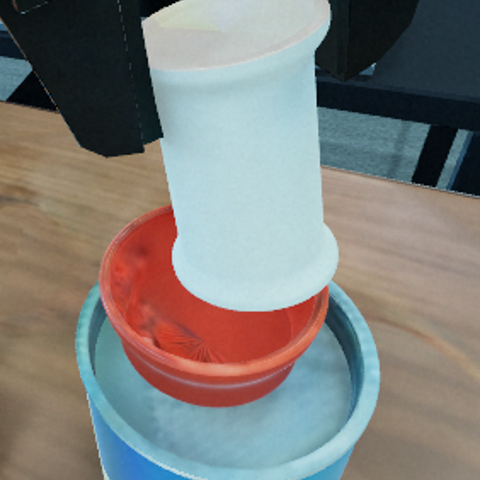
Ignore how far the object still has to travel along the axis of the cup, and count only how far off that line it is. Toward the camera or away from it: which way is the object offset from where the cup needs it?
Toward
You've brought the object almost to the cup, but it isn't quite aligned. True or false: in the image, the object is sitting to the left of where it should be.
False
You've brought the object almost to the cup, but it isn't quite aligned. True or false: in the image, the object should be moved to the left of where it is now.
True
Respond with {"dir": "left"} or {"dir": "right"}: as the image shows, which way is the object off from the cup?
{"dir": "right"}
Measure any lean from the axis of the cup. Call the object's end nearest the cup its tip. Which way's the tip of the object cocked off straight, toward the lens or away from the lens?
Toward
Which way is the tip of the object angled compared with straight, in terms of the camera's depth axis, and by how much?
Toward the camera, 7°
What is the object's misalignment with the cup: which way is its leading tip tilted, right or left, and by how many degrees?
Right, 9 degrees
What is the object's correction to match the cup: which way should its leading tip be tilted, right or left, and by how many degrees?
Left, 9 degrees
